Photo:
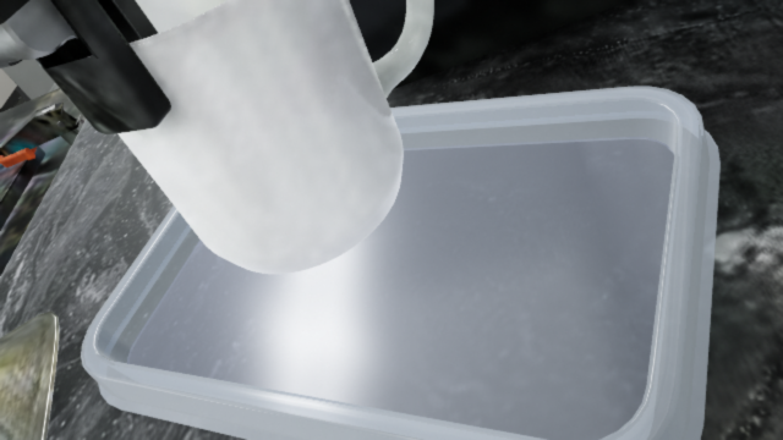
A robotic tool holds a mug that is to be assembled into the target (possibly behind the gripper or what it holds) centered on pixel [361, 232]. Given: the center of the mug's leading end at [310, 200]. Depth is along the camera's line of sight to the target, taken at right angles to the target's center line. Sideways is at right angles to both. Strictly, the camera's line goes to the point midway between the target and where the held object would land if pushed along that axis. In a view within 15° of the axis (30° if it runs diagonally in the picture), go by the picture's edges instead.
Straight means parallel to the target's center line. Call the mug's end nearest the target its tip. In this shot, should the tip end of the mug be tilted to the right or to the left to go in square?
It should be tilted to the right.
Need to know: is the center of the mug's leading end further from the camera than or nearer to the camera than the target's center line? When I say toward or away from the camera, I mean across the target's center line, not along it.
further
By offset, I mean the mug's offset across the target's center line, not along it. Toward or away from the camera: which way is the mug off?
Away from the camera
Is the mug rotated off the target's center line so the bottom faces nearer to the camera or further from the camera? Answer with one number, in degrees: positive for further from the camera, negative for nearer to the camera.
+2
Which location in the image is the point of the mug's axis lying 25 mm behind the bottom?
[280, 147]
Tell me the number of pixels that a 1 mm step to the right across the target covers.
2.8
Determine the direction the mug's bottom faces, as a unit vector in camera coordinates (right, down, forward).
[0.31, 0.67, 0.67]
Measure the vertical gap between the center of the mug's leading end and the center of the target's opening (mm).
13.5
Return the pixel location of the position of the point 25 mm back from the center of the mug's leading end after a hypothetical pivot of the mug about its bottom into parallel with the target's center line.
[275, 148]
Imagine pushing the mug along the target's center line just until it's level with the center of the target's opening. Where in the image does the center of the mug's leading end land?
[327, 224]
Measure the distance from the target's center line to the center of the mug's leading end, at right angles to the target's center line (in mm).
17.0
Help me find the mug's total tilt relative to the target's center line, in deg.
4
